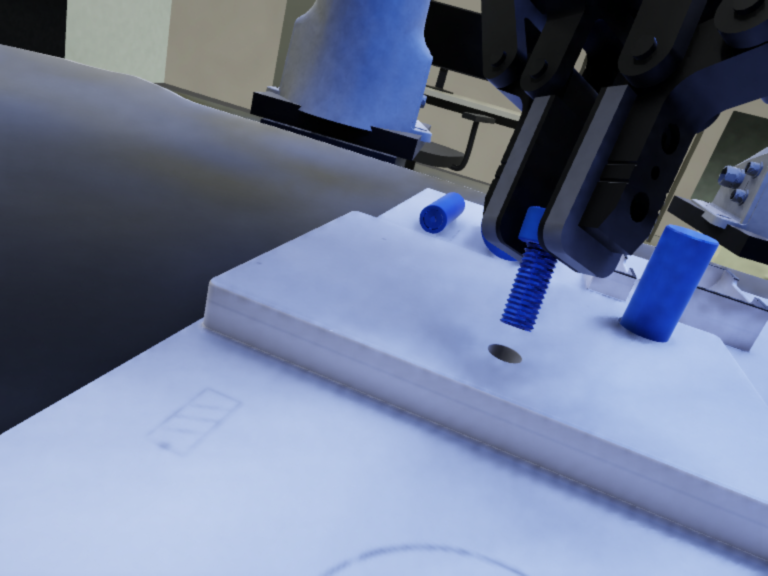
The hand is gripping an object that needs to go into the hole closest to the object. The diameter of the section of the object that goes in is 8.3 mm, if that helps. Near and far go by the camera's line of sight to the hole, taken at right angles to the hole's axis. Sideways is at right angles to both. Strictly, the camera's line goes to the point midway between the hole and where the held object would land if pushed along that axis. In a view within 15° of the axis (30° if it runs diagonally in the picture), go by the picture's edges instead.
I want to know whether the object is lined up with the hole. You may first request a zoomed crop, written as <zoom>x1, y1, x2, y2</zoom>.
<zoom>380, 200, 590, 410</zoom>
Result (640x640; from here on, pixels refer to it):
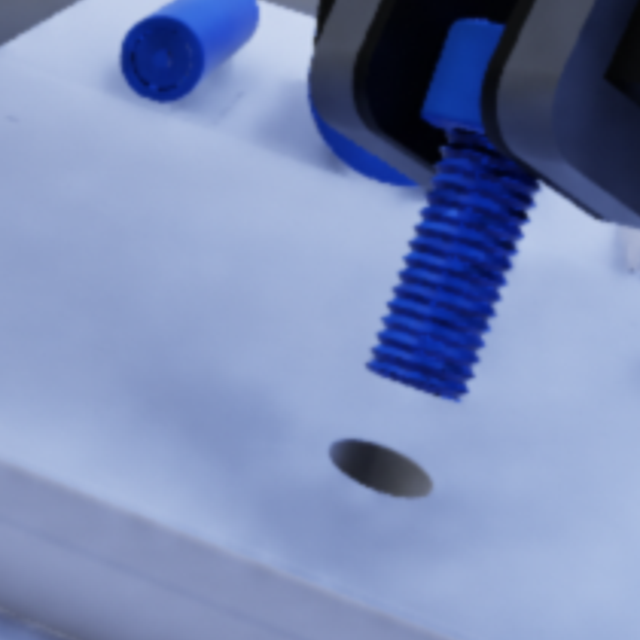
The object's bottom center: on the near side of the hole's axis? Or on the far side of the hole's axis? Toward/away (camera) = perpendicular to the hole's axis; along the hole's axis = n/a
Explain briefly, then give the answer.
Bottom at (413, 385), hole at (380, 466)
Gap along the axis ≈ 10.5 mm
Pushed straight in, it lands at (369, 496)
Its miss has a component of 31.4 px to the near side
Scale that way ≈ 5.08 px/mm
Offset = 31.4 / 5.08 = 6.2 mm
Answer: Near side
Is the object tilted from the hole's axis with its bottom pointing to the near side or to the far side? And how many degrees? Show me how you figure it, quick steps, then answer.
If it were straight, the object would be seen about 68° from end-on
It's seen about 87° from end-on
Its top leans 87 - 68 = 19° to the far side, so its bottom points to the near side
Answer: Near side, 19 deg
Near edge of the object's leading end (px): (412, 388)
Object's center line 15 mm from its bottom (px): (478, 206)
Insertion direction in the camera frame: [-0.25, 0.89, 0.38]
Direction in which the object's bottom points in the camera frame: [-0.32, 0.94, 0.07]
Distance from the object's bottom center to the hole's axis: 6.2 mm
